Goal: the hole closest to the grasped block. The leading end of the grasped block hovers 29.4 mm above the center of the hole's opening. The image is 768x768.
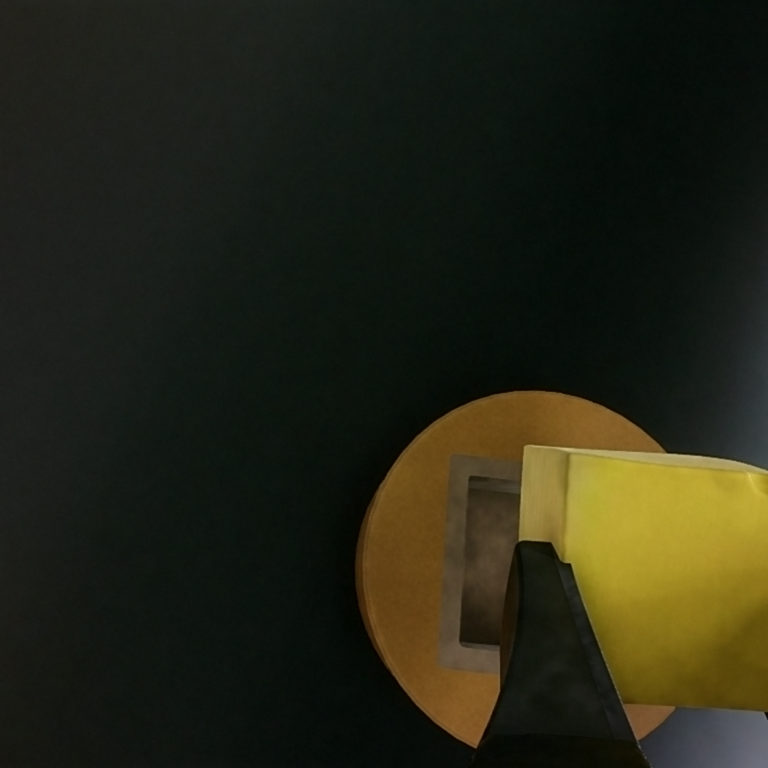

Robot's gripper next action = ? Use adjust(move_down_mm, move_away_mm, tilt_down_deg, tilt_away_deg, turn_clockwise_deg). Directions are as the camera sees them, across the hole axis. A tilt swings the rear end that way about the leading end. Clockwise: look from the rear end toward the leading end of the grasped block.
adjust(3.5, -4.2, -13, 7, 2)
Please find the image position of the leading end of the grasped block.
(609, 542)
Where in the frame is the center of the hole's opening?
(544, 566)
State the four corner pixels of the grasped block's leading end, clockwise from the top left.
(522, 444), (705, 454), (696, 641), (513, 630)
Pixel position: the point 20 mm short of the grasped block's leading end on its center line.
(645, 565)
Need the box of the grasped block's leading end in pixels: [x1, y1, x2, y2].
[513, 444, 705, 641]
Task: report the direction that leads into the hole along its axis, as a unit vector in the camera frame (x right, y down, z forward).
[-0.08, 0.25, 0.96]
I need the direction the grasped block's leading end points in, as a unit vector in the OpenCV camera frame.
[0.01, 0.03, 1.00]
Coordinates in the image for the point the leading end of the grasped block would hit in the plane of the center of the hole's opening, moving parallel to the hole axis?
(560, 548)
